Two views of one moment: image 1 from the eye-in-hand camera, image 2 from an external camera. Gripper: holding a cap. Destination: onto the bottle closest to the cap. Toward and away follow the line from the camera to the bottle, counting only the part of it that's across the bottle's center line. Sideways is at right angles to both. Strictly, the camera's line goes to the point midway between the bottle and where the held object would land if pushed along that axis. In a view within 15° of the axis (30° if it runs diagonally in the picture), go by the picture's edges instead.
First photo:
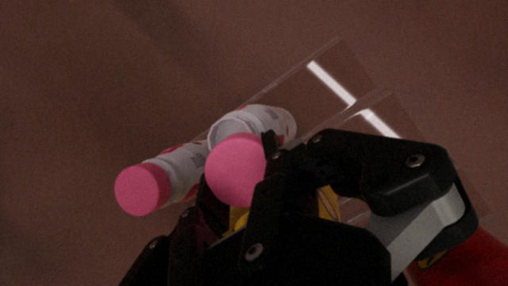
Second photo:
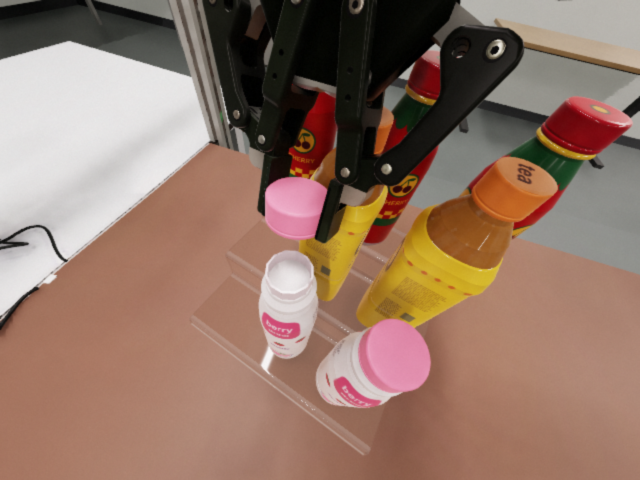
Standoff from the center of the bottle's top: 31 mm
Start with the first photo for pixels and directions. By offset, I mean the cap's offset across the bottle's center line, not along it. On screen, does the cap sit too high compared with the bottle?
No
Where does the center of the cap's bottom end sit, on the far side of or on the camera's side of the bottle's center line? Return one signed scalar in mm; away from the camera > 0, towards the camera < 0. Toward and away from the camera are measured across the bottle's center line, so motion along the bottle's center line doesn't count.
-13
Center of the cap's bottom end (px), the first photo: (244, 164)
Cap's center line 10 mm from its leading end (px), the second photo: (298, 206)
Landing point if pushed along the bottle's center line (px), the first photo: (255, 157)
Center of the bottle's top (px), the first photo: (230, 140)
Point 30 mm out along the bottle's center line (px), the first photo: (214, 144)
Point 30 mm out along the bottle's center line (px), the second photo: (290, 247)
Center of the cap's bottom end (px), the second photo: (296, 218)
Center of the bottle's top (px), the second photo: (289, 270)
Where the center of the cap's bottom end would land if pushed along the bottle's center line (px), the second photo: (295, 244)
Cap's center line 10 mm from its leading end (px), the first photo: (242, 169)
